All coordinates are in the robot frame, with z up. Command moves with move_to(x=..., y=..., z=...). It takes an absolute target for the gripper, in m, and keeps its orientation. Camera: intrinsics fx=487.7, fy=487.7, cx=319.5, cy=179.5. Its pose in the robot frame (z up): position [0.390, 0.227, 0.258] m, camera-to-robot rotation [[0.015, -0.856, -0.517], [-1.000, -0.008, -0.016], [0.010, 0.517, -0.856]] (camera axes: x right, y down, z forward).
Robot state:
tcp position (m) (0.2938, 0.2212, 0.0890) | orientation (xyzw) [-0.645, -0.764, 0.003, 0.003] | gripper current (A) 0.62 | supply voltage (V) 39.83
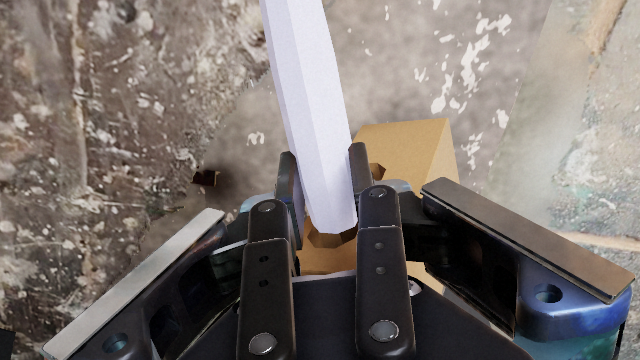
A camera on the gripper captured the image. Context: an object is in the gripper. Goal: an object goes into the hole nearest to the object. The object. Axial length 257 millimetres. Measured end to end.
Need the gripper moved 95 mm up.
move_to(x=0.2938, y=0.2212, z=0.1840)

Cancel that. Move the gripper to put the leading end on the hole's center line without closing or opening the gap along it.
move_to(x=0.2926, y=0.2250, z=0.0803)
